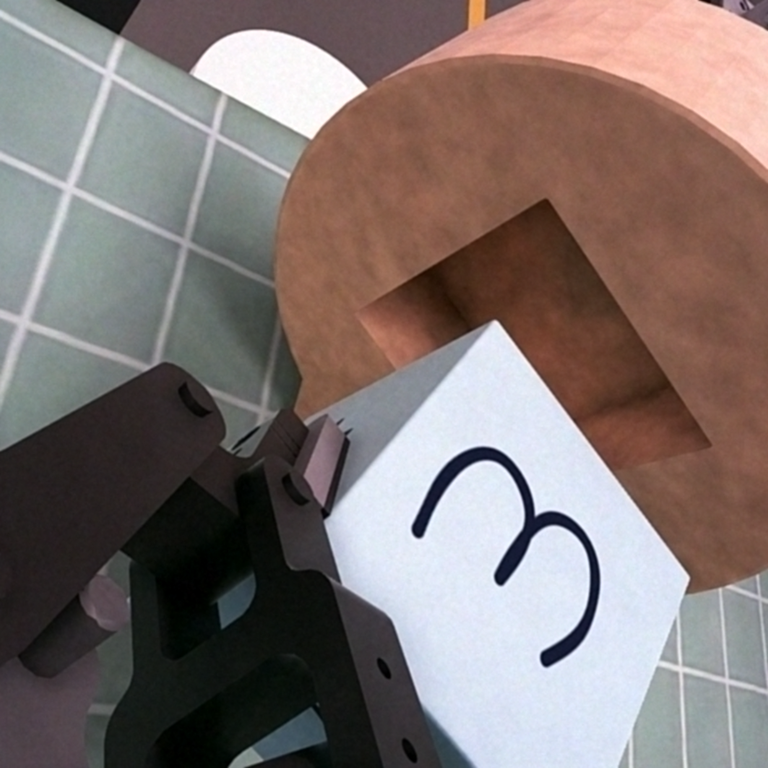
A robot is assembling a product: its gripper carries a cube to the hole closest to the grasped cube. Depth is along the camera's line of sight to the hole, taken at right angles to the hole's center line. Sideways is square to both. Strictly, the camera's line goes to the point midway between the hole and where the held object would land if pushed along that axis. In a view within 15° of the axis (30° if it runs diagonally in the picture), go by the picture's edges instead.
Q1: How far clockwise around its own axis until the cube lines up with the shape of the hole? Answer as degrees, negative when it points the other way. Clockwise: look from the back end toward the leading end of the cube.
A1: 2
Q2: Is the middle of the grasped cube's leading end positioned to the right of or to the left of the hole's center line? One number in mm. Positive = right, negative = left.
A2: 9.2
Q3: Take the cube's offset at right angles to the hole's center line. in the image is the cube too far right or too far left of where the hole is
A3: too far right
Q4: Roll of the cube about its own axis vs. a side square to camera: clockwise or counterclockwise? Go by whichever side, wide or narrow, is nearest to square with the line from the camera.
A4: Clockwise
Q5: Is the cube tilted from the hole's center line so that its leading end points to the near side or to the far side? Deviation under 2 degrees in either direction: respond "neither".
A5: neither
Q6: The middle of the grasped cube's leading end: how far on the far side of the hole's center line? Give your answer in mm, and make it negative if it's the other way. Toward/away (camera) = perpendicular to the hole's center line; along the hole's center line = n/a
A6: 6.5
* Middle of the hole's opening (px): (516, 373)
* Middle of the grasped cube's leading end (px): (479, 488)
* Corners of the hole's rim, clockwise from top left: (353, 312), (546, 196), (713, 446), (494, 501)
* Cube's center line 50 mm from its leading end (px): (363, 655)
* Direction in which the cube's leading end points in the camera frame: [0.52, -0.56, 0.64]
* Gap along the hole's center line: 32.2 mm
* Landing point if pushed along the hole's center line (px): (534, 409)
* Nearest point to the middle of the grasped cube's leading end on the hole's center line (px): (457, 450)
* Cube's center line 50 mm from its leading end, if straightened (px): (362, 654)
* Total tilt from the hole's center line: 1 degree
